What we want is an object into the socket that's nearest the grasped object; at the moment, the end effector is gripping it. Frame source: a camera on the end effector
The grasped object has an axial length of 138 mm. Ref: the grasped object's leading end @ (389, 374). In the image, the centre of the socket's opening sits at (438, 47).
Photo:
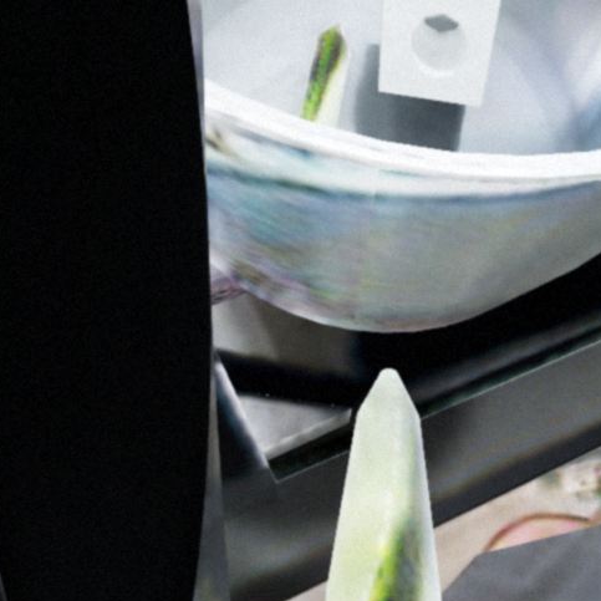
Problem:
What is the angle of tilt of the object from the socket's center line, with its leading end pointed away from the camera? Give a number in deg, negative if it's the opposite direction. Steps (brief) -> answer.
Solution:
If it were straight, the object would be seen about 48° from end-on
It's seen about 46° from end-on
Its tail end leans 48 - 46 = 2° towards the camera, so its leading end points away from the camera
Answer: +2

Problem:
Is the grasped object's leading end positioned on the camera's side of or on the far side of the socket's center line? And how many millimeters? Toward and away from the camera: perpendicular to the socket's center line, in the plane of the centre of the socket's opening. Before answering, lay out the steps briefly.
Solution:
Leading end at (389, 374), socket at (438, 47)
Gap along the axis ≈ 129.7 mm
Pushed straight in, it lands at (423, 96)
Its miss has a component of 50.9 px away from the camera
Scale that way ≈ 3.29 px/mm
Offset = 50.9 / 3.29 = 15.5 mm
Answer: far side, 15.5 mm

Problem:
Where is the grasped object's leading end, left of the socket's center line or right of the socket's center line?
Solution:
left
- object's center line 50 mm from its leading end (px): (381, 573)
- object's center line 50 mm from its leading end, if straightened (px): (364, 575)
